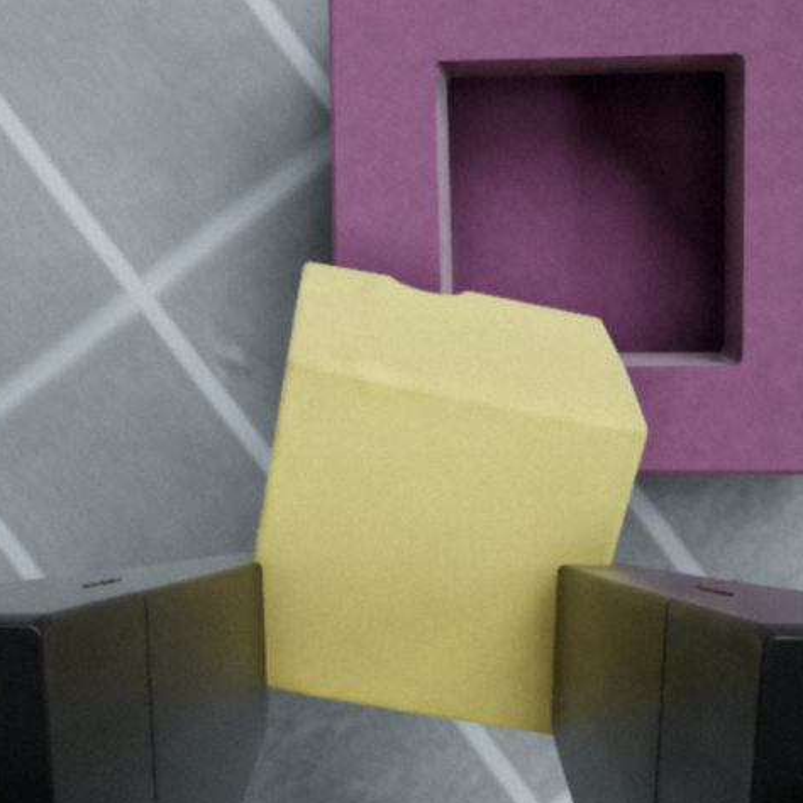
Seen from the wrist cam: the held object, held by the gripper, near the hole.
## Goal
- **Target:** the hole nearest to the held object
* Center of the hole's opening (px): [588, 213]
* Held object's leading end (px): [423, 426]
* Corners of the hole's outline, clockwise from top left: [435, 61], [745, 51], [742, 365], [439, 367]
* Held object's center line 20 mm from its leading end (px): [429, 500]
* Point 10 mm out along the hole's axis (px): [590, 212]
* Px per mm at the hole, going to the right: 8.4
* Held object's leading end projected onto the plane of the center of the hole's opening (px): [429, 416]
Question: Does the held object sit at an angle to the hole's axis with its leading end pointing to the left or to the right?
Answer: Left
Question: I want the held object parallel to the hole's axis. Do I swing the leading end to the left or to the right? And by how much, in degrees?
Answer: Right, 7°
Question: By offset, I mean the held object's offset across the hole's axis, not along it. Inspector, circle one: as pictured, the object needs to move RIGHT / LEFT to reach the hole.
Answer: Right
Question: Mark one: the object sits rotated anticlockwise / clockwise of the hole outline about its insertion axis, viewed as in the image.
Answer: clockwise
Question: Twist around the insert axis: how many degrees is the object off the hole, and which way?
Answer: 13°, clockwise
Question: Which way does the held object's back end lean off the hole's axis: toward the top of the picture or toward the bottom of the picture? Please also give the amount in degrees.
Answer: Down, 16°
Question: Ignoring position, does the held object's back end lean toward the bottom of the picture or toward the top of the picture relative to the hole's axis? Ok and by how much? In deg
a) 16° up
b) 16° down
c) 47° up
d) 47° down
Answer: b
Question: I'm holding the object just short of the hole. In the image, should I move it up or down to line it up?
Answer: up
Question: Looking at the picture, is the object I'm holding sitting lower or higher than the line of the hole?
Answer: lower
